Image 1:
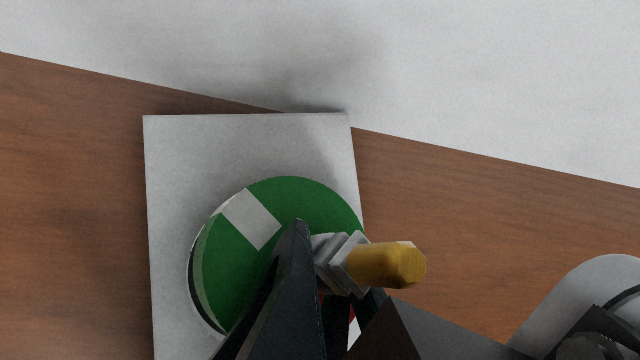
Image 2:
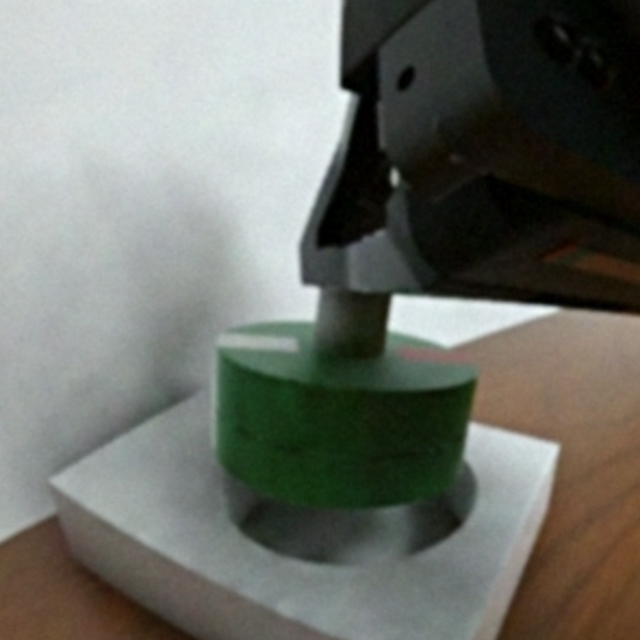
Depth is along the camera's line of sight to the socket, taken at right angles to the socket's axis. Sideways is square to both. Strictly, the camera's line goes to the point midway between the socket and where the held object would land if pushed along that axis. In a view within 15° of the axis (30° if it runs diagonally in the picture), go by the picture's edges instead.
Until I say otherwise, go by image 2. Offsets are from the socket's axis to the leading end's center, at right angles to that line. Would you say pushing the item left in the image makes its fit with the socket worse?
Yes

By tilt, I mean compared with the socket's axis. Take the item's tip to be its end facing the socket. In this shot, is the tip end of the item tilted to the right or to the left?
It's tilted to the left.

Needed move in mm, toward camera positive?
3.1 mm

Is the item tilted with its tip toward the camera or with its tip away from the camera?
It's tilted 6° with its tip toward the camera.
